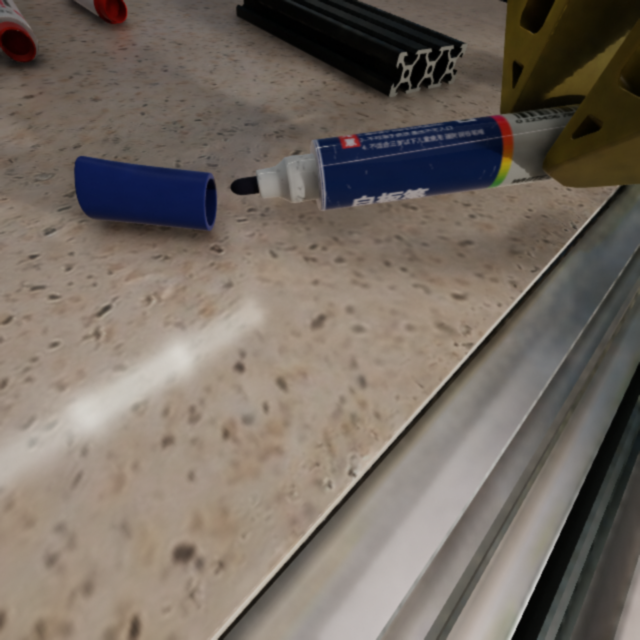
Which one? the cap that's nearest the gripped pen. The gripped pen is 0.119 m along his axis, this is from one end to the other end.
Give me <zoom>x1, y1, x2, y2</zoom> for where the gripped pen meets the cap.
<zoom>200, 50, 400, 250</zoom>
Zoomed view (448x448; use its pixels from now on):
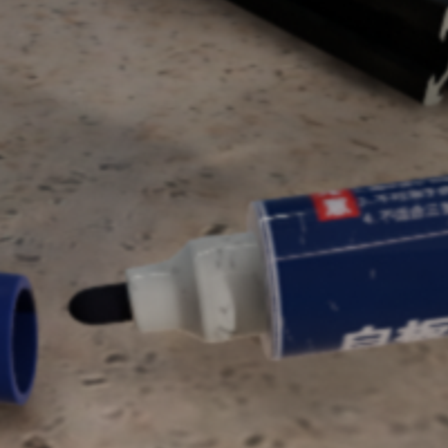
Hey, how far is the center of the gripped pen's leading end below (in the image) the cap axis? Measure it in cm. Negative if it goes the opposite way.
-0.43
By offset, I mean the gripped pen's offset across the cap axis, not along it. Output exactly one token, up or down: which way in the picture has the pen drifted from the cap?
up
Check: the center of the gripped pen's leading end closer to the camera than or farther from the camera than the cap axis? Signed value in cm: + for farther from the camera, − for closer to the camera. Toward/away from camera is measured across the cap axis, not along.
-0.07
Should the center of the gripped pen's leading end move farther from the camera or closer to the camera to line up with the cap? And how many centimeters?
0.07 cm farther
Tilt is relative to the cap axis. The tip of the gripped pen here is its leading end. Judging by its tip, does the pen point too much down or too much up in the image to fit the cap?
down
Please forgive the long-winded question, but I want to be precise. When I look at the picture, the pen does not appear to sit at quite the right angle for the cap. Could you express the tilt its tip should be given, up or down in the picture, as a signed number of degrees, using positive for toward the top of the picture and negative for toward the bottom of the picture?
+13°
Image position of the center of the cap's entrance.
(24, 341)
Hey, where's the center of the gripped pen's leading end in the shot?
(68, 309)
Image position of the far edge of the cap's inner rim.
(35, 342)
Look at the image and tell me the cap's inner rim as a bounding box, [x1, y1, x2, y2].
[12, 288, 35, 393]
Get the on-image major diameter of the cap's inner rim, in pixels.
105
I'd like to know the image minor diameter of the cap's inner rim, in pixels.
23
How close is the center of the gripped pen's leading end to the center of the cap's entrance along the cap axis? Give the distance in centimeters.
0.53 cm
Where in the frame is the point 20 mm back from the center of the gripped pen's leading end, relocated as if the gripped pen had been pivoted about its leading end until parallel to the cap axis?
(231, 327)
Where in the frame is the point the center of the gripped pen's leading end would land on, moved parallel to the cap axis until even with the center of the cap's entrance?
(23, 305)
